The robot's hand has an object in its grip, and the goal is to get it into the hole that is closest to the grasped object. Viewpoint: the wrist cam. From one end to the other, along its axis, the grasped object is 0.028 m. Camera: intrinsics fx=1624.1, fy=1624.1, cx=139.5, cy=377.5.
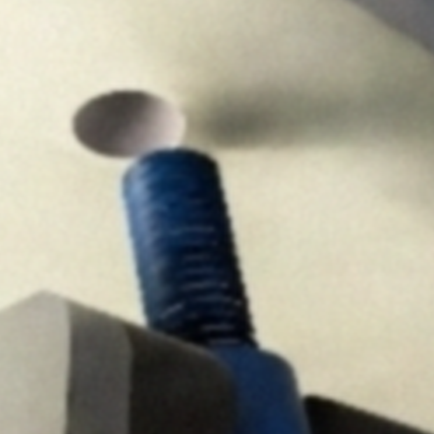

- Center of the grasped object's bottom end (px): (169, 175)
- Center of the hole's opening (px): (128, 127)
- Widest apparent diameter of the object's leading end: 100 px
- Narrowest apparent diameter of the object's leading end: 60 px
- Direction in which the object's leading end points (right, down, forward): [-0.15, -0.85, 0.50]
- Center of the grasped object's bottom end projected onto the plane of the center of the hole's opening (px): (168, 123)
